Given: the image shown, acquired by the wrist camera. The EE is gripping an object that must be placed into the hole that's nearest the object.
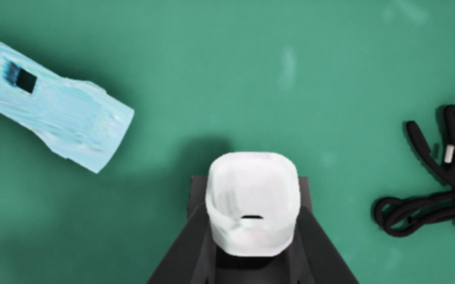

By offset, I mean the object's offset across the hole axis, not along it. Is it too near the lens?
Yes
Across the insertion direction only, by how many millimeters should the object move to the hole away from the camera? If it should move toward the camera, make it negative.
+2.9 mm
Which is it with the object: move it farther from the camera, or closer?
Move it farther from the camera, 2.9 mm.
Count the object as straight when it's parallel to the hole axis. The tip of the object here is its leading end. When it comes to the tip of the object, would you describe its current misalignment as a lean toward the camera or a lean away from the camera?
Toward
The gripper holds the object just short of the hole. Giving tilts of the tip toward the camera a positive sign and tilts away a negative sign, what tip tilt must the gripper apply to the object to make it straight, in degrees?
-10°
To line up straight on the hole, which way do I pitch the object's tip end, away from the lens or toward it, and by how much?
Away from the lens, 10°
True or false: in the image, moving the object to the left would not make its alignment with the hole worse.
True
